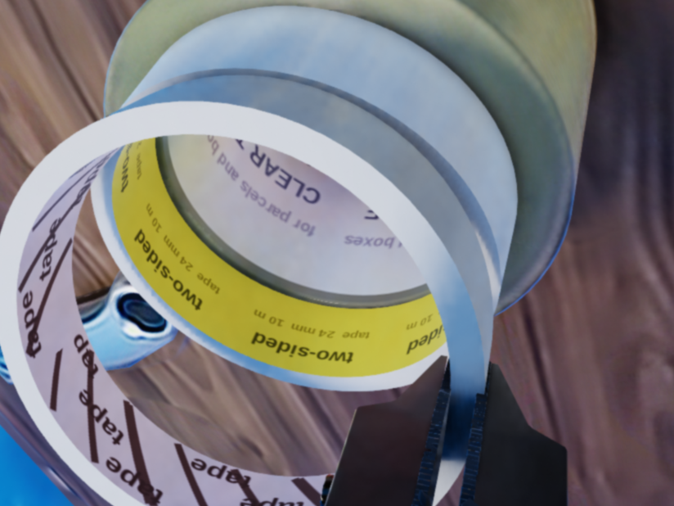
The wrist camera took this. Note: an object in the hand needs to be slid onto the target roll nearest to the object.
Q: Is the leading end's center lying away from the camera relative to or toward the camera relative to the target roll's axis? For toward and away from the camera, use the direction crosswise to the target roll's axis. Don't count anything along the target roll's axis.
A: Toward
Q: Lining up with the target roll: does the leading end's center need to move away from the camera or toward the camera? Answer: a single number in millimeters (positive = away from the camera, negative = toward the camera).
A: 1
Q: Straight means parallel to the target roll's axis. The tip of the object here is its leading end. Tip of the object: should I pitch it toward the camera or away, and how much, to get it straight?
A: Toward, 20°
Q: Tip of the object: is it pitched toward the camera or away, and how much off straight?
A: Away, 20°
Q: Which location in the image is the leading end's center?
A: (252,307)
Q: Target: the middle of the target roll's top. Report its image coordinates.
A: (280,254)
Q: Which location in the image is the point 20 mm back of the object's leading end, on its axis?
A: (218,353)
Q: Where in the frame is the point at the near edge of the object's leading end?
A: (358,106)
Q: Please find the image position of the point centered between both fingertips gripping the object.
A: (472,366)
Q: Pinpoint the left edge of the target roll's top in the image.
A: (90,163)
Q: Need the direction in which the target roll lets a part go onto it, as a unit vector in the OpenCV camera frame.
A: [0.36, -0.68, 0.63]
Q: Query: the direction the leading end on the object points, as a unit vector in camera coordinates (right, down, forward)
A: [0.34, -0.39, 0.86]
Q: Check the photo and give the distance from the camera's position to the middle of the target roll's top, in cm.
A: 18.4 cm
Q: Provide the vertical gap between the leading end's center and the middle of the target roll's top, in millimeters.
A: 18 mm
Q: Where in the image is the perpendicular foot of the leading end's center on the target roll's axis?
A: (253,310)
